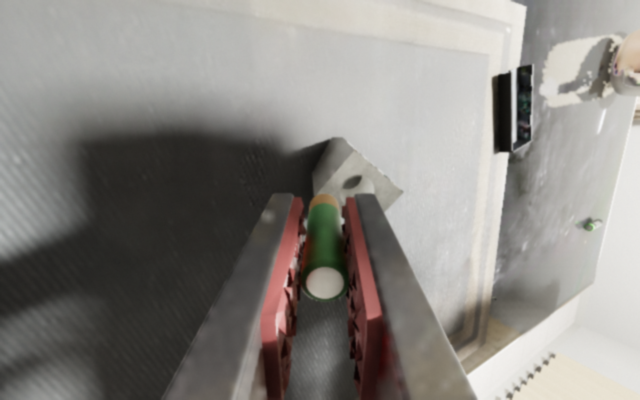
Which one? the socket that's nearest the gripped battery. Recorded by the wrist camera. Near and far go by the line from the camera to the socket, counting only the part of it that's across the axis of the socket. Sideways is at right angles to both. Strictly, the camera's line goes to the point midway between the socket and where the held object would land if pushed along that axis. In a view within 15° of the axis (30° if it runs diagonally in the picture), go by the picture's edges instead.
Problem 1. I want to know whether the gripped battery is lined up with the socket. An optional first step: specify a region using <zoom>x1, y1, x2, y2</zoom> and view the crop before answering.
<zoom>230, 90, 430, 290</zoom>
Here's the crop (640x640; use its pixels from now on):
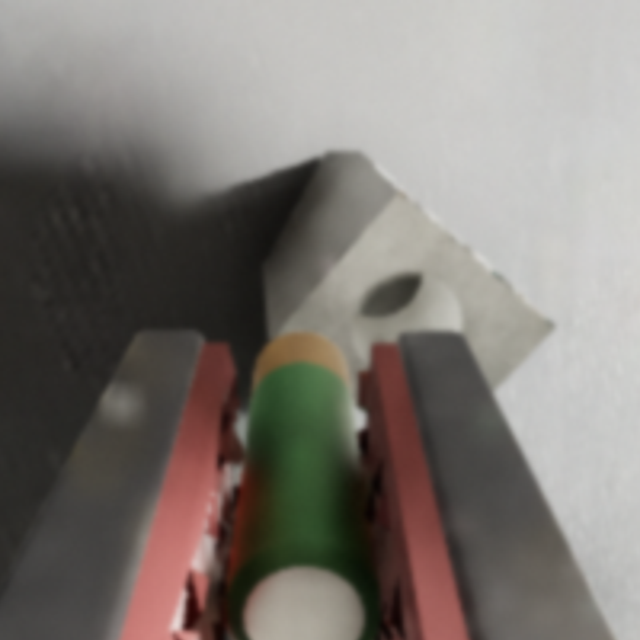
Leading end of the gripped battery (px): (301, 370)
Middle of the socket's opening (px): (406, 326)
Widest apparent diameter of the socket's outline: 113 px
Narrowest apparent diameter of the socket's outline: 104 px
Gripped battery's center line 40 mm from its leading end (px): (303, 579)
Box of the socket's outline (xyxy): [351, 272, 461, 378]
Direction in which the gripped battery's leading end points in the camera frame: [0.01, -0.34, 0.94]
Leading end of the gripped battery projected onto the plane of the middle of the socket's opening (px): (294, 329)
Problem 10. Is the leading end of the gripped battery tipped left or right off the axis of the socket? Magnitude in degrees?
Right, 3°
